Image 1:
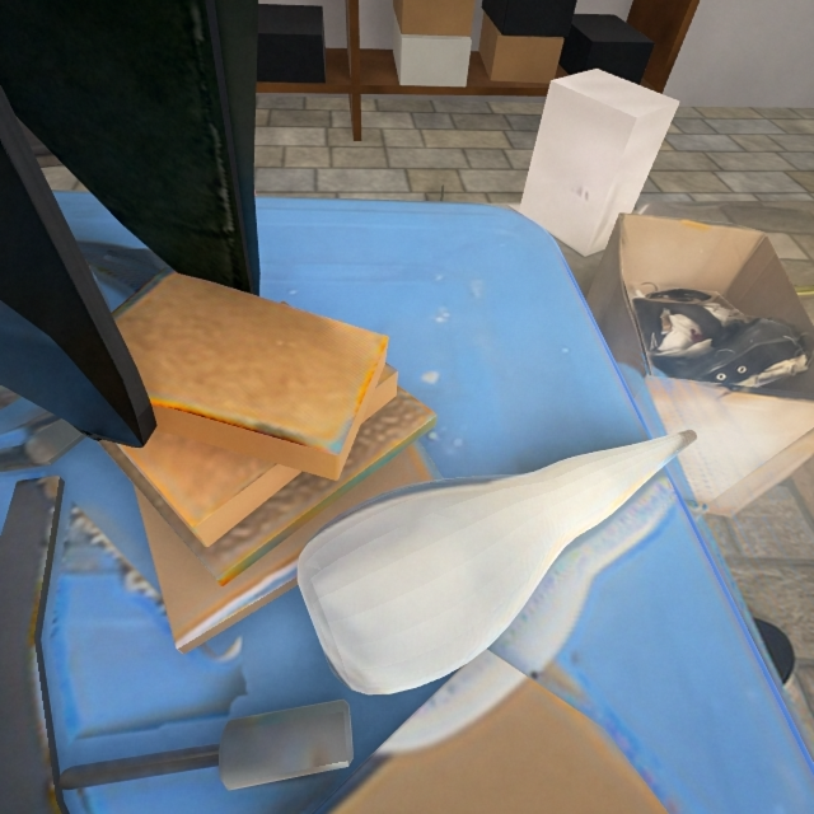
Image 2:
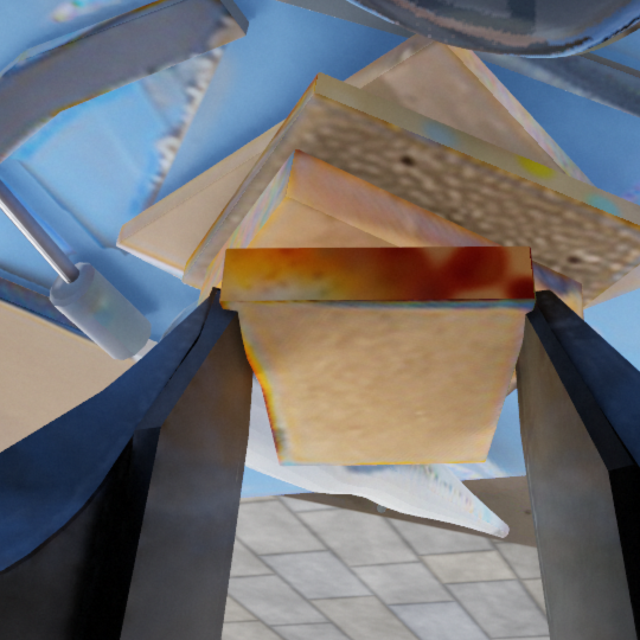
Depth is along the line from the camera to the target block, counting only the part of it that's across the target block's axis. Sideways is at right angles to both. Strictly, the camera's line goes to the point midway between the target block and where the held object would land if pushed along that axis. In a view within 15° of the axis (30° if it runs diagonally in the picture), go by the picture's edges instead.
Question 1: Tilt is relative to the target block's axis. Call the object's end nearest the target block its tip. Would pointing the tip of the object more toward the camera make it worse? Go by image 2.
Yes

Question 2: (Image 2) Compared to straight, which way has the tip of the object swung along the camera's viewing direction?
Toward the camera

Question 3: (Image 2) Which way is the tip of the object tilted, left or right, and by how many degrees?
Left, 5 degrees

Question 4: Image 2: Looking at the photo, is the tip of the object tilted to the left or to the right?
To the left.

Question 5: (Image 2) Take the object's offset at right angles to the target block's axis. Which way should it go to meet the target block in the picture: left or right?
Right

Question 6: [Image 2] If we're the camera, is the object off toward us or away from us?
toward us
